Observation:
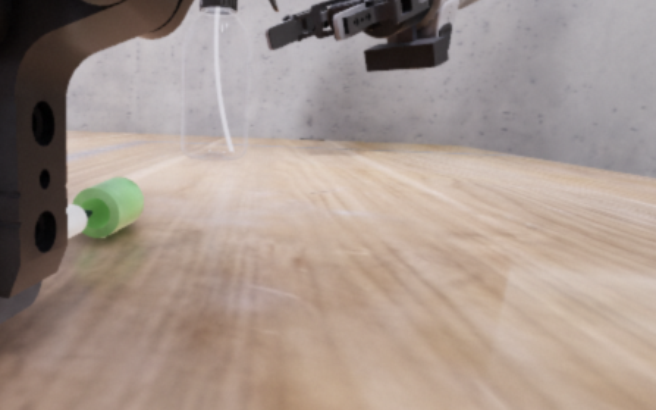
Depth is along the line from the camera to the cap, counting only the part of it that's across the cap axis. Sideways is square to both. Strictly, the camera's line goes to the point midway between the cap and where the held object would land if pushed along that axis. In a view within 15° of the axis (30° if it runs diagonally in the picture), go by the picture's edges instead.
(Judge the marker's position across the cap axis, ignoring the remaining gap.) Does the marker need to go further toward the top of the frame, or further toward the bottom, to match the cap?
Further toward the bottom
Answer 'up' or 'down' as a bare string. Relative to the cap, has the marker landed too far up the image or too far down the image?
up
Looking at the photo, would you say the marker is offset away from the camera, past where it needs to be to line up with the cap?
No
